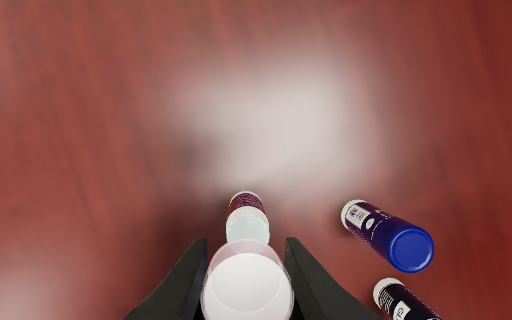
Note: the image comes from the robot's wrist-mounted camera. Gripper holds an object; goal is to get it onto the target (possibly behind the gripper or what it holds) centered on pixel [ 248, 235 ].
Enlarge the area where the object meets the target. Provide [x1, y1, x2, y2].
[210, 120, 410, 320]
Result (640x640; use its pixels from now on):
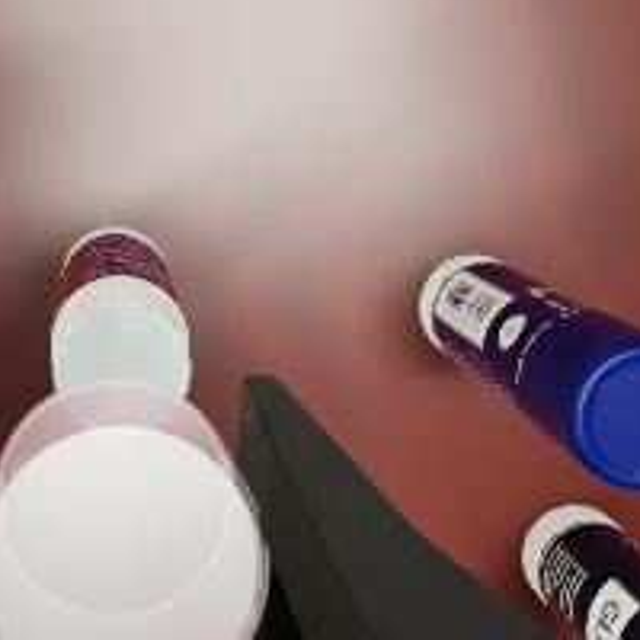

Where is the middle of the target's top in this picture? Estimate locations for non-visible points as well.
[121, 370]

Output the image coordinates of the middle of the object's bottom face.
[114, 499]

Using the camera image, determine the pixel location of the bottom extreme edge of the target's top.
[122, 439]

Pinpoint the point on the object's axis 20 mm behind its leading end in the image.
[119, 554]

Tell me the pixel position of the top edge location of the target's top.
[121, 302]

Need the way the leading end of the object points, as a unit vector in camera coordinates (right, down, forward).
[-0.05, 0.06, 1.00]

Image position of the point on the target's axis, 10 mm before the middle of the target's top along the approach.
[123, 386]

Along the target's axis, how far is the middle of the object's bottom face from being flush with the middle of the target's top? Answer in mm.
Unclear when looking along the axis: about 66 to 87 mm. A look from the side would help.

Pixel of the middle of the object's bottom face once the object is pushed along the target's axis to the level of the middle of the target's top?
[108, 342]

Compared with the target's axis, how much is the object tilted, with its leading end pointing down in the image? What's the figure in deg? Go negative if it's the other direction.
6

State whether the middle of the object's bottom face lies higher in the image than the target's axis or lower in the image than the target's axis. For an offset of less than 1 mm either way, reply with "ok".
higher

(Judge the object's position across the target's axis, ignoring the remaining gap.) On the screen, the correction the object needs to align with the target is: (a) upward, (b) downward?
(b) downward

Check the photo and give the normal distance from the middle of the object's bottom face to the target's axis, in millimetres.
5.1 mm
